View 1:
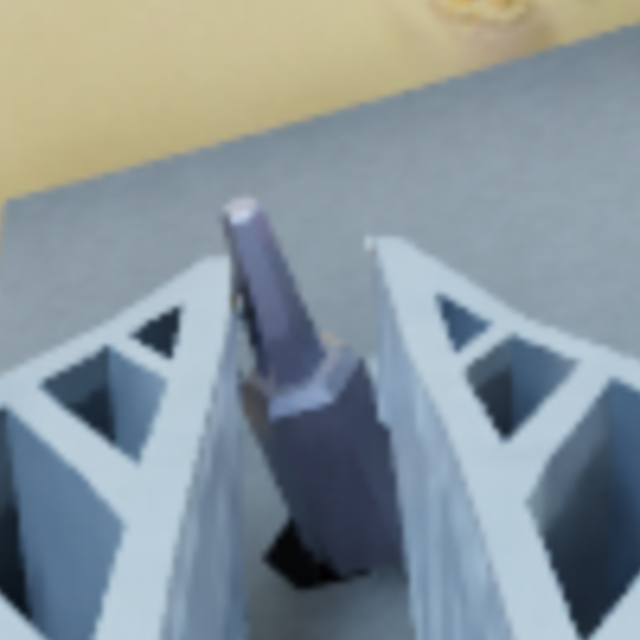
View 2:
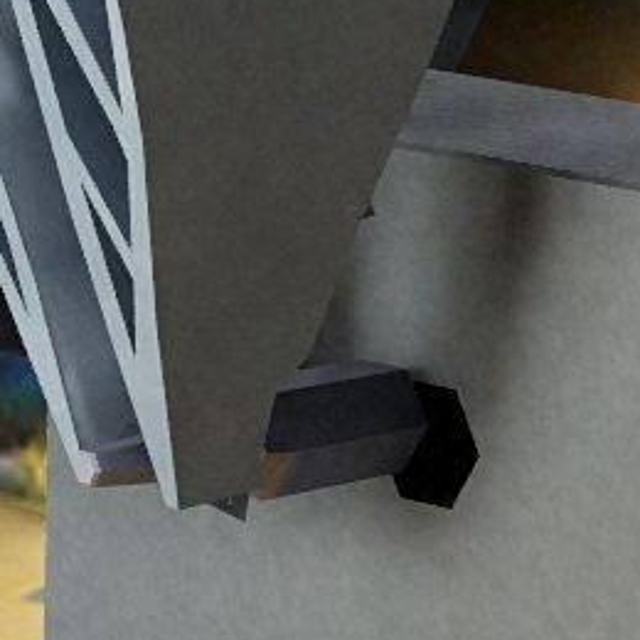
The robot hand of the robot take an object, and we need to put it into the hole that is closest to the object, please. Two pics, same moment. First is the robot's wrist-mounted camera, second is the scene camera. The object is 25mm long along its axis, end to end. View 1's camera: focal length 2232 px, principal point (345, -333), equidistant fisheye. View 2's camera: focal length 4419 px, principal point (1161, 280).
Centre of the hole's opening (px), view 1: (330, 542)
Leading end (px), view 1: (369, 540)
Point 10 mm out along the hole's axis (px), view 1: (280, 415)
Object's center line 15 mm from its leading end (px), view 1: (286, 347)
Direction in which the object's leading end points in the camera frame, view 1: [0.30, 0.89, 0.33]
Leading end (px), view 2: (390, 413)
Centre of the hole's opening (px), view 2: (427, 443)
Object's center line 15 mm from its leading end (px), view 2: (213, 447)
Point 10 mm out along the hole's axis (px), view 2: (308, 468)
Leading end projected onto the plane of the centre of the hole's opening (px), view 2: (398, 412)
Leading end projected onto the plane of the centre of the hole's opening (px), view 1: (372, 548)

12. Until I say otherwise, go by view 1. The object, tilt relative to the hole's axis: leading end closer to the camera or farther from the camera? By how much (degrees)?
0 degrees

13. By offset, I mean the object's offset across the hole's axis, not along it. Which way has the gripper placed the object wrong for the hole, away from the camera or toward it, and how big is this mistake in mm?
Toward the camera, 2 mm.
